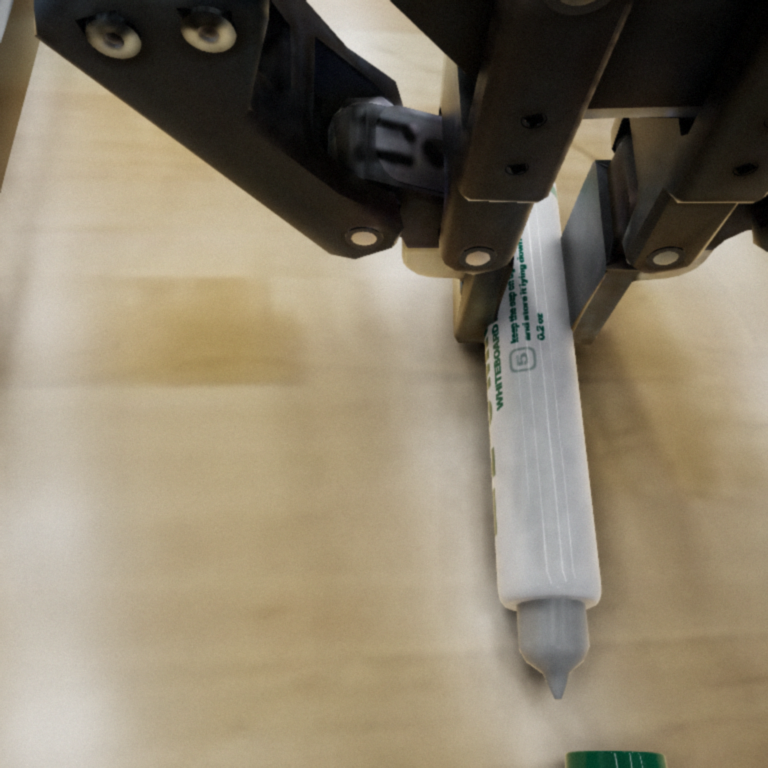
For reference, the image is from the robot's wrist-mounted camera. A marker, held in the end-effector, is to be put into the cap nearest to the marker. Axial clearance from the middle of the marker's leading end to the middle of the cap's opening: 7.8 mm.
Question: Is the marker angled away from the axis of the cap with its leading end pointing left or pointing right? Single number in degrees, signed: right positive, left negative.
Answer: 0

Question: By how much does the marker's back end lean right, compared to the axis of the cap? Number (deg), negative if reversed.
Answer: 0

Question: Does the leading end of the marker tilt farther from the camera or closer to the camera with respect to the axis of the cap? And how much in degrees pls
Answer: 1° farther

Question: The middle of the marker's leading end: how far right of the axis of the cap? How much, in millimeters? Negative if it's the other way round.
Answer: -7.9

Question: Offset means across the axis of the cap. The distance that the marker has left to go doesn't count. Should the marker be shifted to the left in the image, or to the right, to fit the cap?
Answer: It should be shifted to the right.

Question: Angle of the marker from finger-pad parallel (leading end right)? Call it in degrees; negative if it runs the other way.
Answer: -1

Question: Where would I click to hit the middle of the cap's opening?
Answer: [614, 753]

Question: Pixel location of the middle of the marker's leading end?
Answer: [558, 699]

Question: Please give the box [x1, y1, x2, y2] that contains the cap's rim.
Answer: [569, 751, 659, 755]

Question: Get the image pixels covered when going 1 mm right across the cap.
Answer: 6.6

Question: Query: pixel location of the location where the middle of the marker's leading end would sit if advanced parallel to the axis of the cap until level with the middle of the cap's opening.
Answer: [562, 752]

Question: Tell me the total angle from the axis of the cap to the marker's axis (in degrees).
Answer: 1
